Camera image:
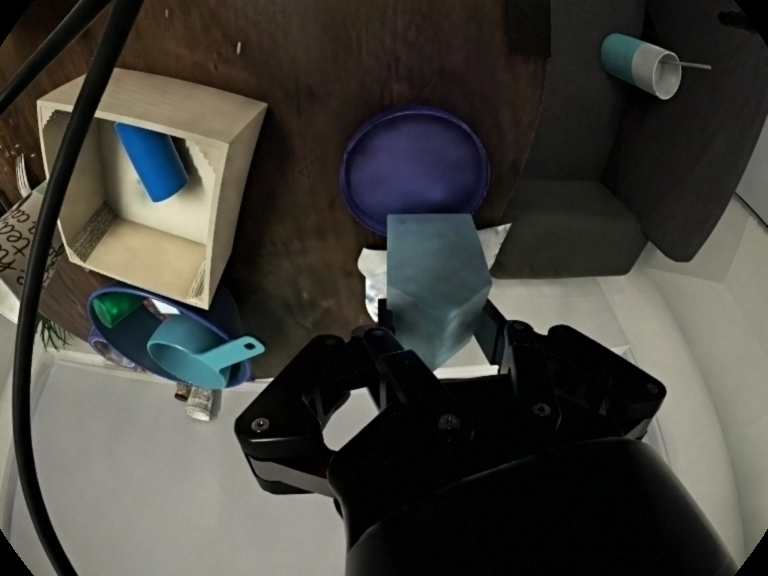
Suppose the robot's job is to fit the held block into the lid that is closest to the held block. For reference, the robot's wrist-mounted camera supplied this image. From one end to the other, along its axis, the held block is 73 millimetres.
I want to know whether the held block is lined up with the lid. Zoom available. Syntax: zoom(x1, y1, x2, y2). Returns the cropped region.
zoom(250, 60, 600, 410)
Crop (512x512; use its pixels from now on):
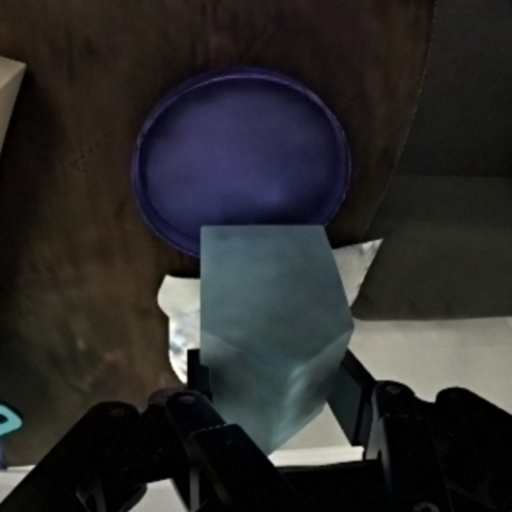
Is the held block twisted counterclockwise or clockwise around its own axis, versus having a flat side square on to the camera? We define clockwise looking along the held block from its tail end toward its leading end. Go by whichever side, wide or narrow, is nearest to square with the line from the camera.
clockwise
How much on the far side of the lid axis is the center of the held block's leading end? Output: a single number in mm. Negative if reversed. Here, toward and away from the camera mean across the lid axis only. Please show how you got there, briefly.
Leading end at [257, 271], lid at [243, 180]
Gap along the axis ≈ 24.4 mm
Pushed straight in, it lands at [251, 237]
Its miss has a component of 56.9 px away from the camera
Scale that way ≈ 1.85 px/mm
Offset = 56.9 / 1.85 = 30.8 mm
So: 30.8
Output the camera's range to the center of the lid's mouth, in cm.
19.6 cm
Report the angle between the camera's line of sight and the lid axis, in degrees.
31°
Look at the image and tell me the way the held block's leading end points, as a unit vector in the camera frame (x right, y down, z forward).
[-0.03, -0.76, 0.65]
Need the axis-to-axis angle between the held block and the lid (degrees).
0°
